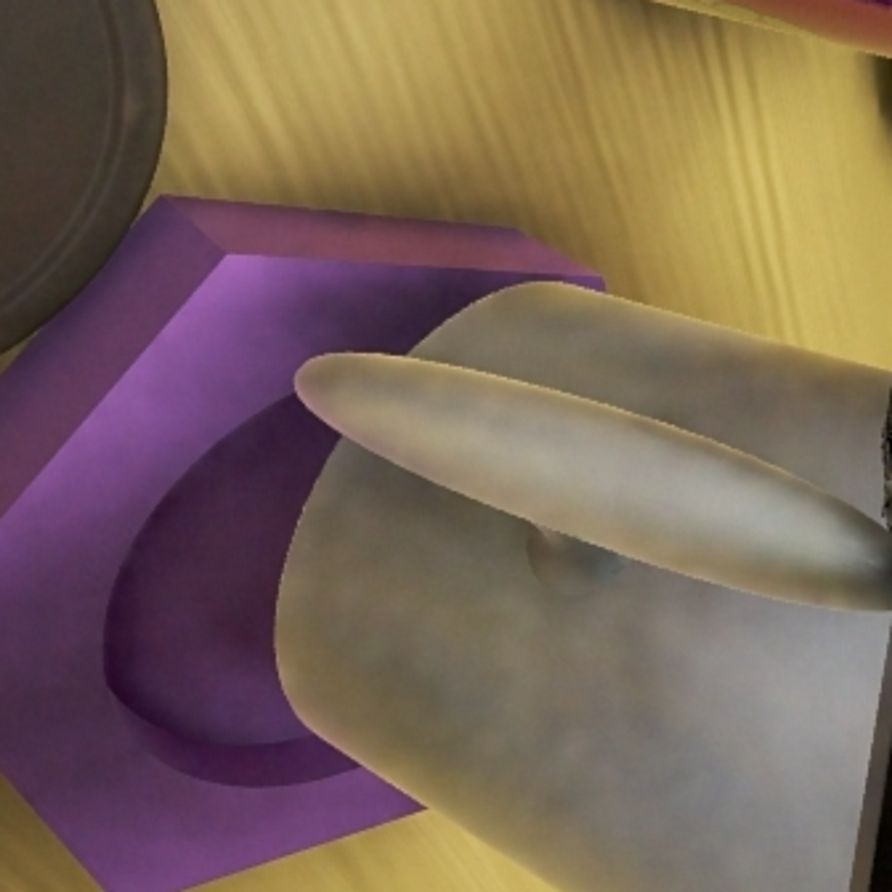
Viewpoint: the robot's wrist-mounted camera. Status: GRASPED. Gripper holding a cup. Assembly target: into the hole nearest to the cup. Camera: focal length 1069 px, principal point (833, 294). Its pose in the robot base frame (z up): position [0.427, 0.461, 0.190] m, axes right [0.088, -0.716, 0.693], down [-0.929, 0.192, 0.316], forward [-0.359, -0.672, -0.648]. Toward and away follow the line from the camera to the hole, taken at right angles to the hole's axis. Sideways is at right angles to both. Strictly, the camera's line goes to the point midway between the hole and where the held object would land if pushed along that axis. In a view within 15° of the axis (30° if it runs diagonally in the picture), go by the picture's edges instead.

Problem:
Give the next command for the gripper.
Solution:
Swing the cup's tail end 15.8 degrees to the left and 14.4 degrees toward the viewer, pivoting on its leading end. Move the cup 17.9 mm to the left and 10.1 mm away from the viewer. Then guide it straight in.
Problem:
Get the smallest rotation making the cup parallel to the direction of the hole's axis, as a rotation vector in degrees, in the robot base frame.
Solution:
[-21, 4, 0]
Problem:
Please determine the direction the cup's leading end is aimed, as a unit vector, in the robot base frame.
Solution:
[0.07, 0.36, -0.93]
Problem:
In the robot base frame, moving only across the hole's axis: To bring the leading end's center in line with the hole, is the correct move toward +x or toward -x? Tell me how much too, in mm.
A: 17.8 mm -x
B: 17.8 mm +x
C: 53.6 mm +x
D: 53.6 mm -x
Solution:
A
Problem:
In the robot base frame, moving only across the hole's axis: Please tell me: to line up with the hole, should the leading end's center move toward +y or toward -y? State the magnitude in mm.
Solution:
+y, 10.3 mm
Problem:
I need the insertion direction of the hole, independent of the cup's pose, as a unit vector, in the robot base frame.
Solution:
[0.00, 0.00, -1.00]
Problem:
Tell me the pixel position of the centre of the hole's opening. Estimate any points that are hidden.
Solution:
(381, 573)
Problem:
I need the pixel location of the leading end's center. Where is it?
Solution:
(476, 503)
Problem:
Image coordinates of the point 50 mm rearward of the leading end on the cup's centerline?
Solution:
(743, 625)
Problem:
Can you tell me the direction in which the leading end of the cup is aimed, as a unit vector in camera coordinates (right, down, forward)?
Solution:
[-0.89, -0.29, 0.34]
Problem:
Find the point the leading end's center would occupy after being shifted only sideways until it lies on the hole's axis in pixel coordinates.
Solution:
(419, 618)
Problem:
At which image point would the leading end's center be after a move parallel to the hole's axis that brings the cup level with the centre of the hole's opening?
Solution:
(434, 464)
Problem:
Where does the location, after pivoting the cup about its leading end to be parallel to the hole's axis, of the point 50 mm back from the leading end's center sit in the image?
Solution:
(656, 671)
